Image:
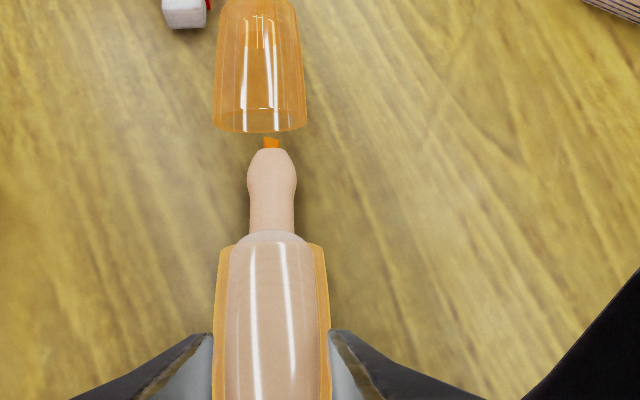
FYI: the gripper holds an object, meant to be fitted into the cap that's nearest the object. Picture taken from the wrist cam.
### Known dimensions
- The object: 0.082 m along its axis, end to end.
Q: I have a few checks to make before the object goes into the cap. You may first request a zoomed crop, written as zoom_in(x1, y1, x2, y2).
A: zoom_in(180, 60, 400, 280)
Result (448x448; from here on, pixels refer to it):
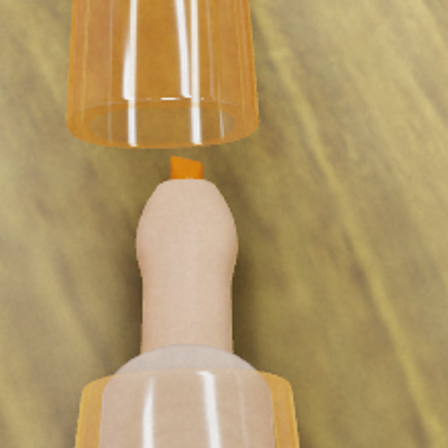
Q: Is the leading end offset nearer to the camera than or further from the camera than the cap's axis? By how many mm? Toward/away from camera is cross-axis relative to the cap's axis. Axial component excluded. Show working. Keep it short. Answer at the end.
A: Leading end at (186, 157), cap at (162, 125)
Gap along the axis ≈ 2.8 mm
Pushed straight in, it lands at (185, 138)
Its miss has a component of 12.5 px further from the camera
Scale that way ≈ 3.14 px/mm
Offset = 12.5 / 3.14 = 4.0 mm
So: further, 4.0 mm
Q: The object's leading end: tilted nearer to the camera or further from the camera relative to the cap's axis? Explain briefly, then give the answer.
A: If it were straight, the object would be seen about 67° from end-on
It's seen about 57° from end-on
Its tail end leans 67 - 57 = 10° nearer to the camera, so its leading end points further from the camera
So: further
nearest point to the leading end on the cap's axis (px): (163, 145)
